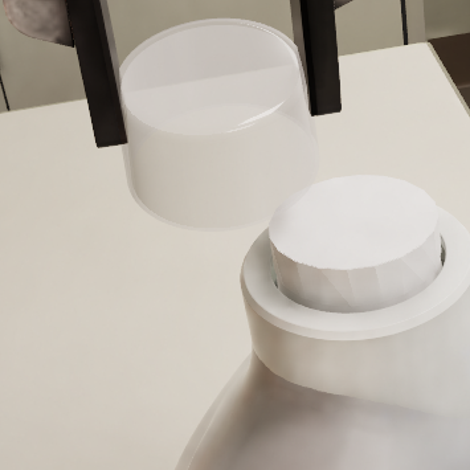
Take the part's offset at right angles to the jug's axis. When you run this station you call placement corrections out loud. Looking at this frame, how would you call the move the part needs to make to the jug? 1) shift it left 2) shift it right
2
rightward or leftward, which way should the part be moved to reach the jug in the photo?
rightward
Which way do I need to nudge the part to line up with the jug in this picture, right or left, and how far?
Right, 28.1 mm
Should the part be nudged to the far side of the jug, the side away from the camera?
No
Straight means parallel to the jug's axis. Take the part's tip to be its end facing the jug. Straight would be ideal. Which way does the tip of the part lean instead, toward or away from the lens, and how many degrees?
Away from the lens, 9.6°
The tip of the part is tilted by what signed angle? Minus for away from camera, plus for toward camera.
-9.6°
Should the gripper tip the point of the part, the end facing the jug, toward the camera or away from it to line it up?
Toward the camera
